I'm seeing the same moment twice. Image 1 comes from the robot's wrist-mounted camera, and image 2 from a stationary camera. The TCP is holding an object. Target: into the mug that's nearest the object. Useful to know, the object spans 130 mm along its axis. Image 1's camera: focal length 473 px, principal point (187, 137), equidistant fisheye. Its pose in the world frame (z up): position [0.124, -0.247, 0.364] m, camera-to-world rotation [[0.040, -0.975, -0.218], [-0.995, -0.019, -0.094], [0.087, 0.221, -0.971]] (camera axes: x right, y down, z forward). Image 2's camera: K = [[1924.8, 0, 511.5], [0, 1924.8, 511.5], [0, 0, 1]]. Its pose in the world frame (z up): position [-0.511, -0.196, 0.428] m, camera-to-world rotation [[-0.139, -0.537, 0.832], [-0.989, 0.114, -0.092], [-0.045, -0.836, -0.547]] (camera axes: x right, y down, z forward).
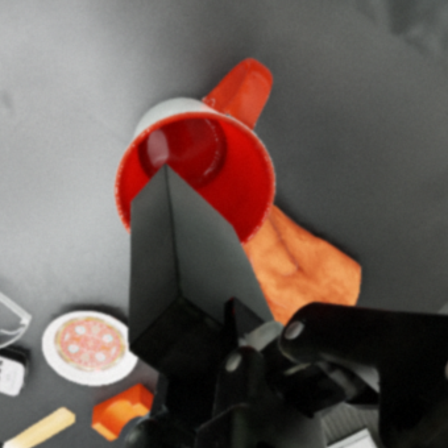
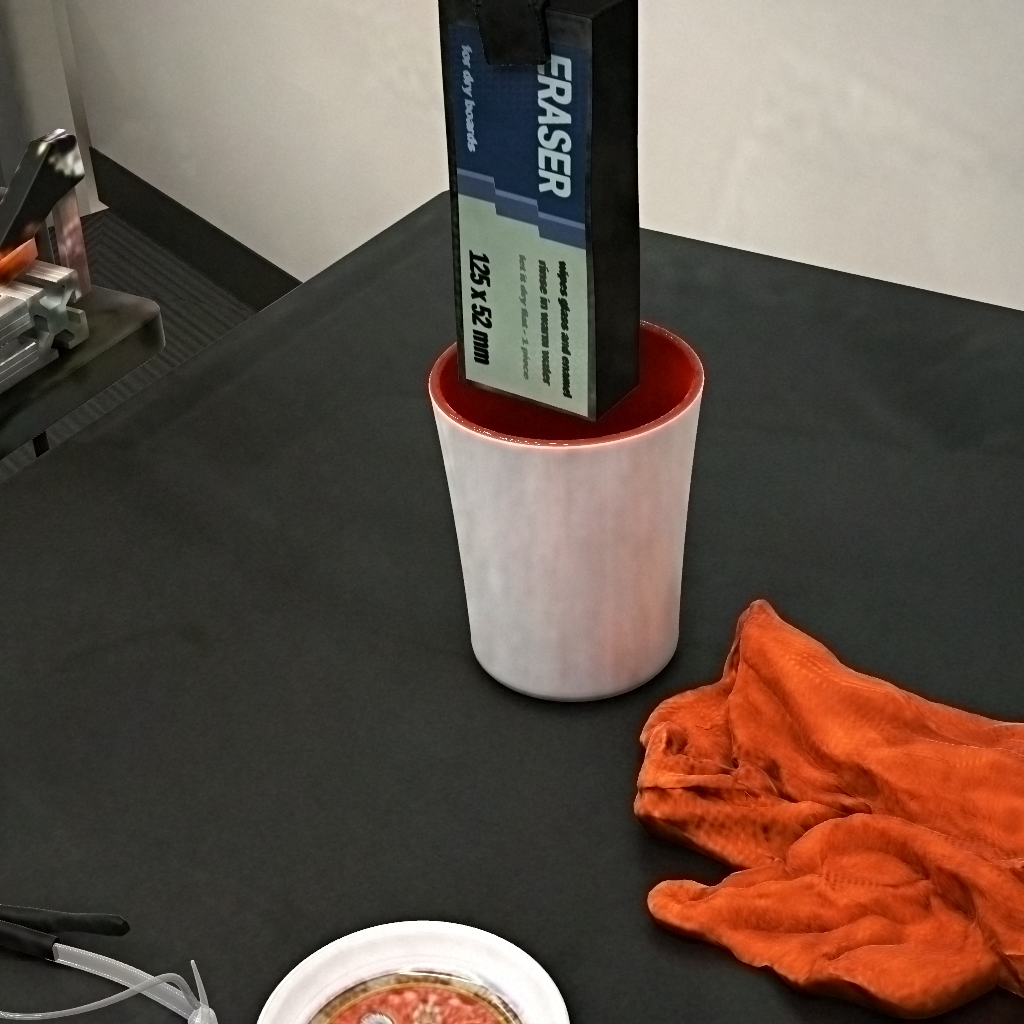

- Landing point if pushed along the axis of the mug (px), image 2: (548, 391)
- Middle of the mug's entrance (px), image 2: (565, 373)
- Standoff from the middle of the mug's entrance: 3.1 mm
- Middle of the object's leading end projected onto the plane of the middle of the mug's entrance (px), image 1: (181, 210)
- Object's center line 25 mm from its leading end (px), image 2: (545, 314)
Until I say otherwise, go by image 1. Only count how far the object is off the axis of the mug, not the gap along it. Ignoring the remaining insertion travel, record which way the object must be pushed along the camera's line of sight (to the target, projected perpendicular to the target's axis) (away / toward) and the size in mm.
Toward, 8.5 mm
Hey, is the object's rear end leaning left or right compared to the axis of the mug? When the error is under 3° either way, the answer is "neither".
neither
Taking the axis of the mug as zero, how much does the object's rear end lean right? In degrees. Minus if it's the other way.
0
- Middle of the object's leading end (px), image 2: (547, 383)
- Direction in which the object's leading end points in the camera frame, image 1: [-0.09, -0.22, 0.97]
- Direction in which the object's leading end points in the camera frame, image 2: [0.04, 0.83, 0.55]
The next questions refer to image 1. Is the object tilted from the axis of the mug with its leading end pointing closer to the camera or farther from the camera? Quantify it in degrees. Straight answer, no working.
0°
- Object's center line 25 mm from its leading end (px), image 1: (186, 231)
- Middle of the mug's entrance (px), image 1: (196, 192)
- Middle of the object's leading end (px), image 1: (182, 212)
